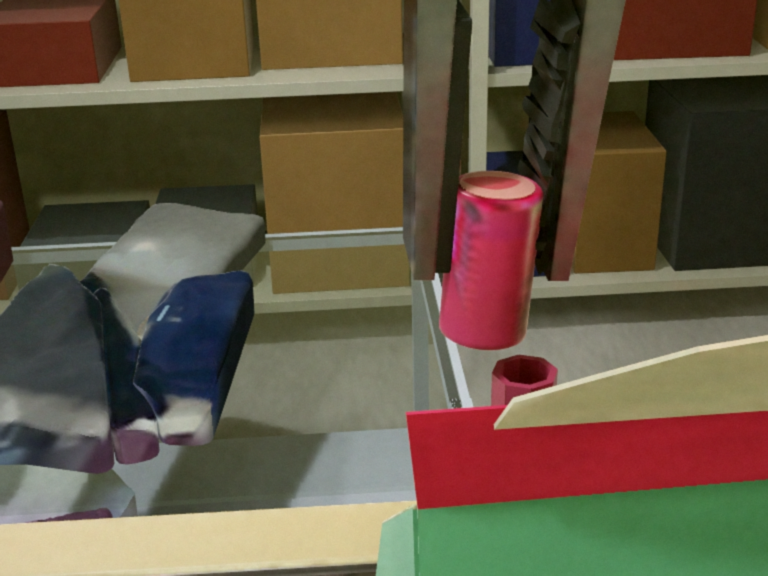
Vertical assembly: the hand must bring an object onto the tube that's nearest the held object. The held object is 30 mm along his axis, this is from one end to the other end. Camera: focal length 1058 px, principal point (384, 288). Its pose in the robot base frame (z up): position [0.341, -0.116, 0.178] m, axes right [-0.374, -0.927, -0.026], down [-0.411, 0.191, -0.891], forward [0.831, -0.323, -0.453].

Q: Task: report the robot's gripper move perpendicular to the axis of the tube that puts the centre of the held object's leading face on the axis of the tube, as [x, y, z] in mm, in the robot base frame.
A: [-5.8, -6.4, 0.0]
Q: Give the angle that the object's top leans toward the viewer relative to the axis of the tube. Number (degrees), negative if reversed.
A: -1
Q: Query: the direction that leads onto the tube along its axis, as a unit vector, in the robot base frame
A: [0.00, 0.00, -1.00]
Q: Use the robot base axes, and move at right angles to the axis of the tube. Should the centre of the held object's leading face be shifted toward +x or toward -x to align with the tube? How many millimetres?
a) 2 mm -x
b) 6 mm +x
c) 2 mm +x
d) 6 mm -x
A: d
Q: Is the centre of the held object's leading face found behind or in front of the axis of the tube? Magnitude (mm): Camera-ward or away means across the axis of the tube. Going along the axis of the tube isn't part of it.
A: Behind, 2 mm
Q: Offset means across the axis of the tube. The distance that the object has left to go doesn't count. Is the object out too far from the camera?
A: Yes
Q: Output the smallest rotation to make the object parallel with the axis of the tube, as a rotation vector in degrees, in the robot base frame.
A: [-4, 1, 0]
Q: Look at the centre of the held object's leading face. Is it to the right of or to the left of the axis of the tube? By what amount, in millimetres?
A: Left, 8 mm
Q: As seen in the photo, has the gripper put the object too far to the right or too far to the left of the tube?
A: It has put it too far to the left.
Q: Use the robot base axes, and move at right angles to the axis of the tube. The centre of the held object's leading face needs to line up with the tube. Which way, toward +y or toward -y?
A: -y
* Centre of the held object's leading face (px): (482, 330)
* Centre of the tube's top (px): (524, 371)
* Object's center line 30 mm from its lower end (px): (497, 185)
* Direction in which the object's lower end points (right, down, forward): [-0.05, 0.89, 0.44]
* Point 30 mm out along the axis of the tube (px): (530, 230)
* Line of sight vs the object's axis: 62 degrees
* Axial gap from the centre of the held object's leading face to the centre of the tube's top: 8 mm
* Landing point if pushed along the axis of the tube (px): (481, 364)
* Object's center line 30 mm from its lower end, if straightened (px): (484, 186)
